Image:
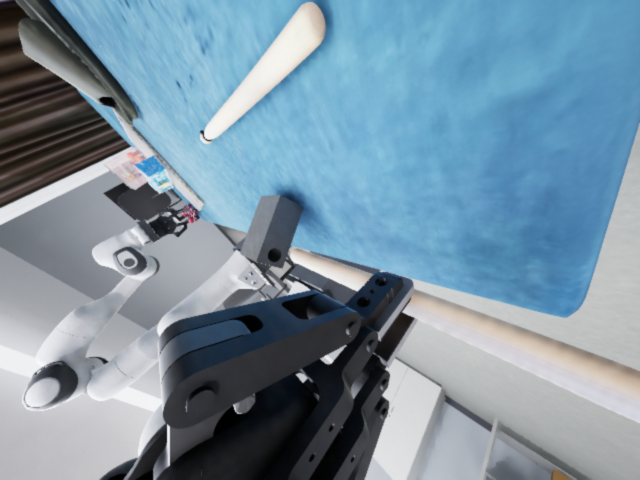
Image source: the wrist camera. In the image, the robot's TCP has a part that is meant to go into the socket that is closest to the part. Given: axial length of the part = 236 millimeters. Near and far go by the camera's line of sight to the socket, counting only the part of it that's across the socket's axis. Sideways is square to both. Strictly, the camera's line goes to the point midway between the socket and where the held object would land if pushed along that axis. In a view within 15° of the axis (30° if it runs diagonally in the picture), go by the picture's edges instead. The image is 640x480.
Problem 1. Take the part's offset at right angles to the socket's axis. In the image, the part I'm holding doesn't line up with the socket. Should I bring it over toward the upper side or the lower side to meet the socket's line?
lower
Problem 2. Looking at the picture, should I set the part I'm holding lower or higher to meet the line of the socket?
lower
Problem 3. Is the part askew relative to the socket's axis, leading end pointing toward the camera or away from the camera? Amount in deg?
away, 0.1°
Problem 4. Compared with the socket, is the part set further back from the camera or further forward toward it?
Further back
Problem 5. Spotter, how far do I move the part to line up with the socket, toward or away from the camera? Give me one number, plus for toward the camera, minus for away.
+10 mm
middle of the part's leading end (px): [294, 254]
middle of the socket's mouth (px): [274, 255]
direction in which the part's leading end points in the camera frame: [-0.63, -0.16, 0.76]
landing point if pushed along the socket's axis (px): [285, 251]
